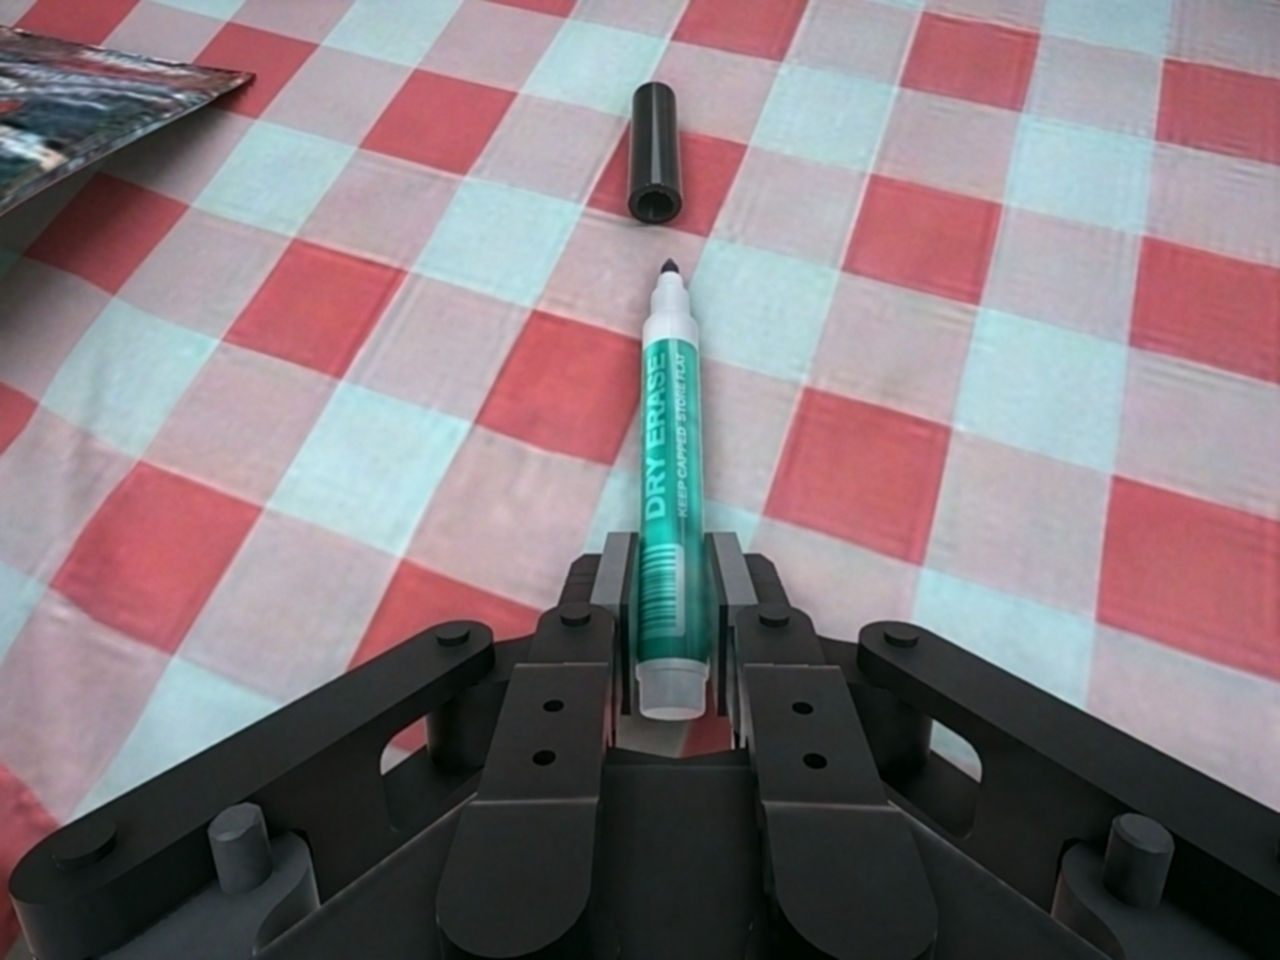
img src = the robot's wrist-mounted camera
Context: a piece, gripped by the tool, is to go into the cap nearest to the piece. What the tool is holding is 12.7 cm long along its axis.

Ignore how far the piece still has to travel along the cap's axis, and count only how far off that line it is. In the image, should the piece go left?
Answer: Yes

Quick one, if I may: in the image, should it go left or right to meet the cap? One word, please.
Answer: left

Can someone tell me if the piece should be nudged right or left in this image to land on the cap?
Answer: It should be nudged left.

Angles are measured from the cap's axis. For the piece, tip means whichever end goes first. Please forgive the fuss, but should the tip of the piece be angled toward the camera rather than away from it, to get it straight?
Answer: Yes

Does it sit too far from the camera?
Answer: Yes.

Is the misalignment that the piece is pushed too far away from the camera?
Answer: Yes

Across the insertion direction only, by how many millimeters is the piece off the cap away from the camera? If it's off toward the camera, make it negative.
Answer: +2.2 mm
